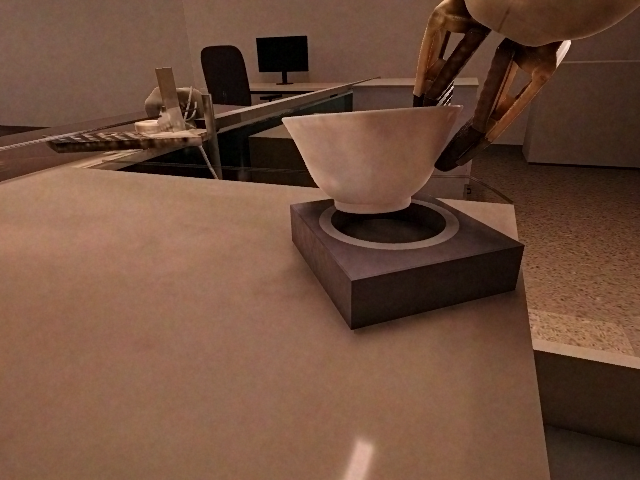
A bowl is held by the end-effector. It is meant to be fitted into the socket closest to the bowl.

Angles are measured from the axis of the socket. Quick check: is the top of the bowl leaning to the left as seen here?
Yes.
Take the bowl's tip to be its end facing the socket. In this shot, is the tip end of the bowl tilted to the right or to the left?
It's tilted to the right.
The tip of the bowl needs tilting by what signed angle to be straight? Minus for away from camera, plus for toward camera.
-8°
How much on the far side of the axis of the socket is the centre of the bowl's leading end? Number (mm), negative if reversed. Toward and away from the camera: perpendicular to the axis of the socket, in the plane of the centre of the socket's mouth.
12
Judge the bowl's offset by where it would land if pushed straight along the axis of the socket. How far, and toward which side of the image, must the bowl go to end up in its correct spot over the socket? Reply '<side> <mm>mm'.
right 12mm
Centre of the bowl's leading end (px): (372, 205)
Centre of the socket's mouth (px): (387, 218)
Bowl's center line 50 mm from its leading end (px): (370, 137)
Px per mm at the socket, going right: 1.4
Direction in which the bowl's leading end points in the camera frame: [0.07, 0.95, 0.29]
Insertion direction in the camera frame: [0.03, 0.90, 0.43]
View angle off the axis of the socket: 68 degrees
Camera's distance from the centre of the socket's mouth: 29.4 cm
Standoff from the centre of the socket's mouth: 6 mm
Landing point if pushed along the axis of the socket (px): (372, 212)
